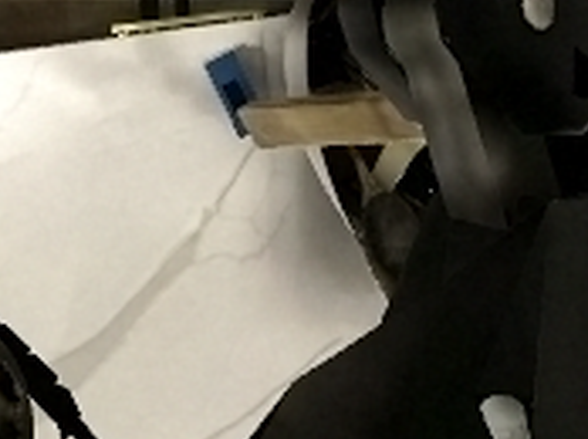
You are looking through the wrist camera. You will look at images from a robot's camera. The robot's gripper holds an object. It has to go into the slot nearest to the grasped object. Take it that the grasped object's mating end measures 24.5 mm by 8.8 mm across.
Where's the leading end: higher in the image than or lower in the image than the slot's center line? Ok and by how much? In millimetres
Hard to tell from this view: probably between 8.0 mm higher and 2.0 mm lower. I'd look again from closer, or from another side.
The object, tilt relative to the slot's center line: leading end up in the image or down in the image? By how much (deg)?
Down, 9 degrees
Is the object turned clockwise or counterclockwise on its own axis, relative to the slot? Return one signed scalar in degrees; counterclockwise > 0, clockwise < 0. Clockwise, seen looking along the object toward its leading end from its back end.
4
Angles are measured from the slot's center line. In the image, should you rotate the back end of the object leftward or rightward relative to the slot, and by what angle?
Leftward, 21°
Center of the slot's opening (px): (237, 99)
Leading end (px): (252, 124)
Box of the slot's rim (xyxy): [221, 77, 253, 120]
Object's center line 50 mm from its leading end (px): (300, 121)
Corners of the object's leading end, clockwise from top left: (235, 112), (248, 102), (268, 136), (256, 147)
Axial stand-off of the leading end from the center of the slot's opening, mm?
Unclear from nearly end-on: roughly 71 to 117 mm. A look from the side would help.
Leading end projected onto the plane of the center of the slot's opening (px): (237, 99)
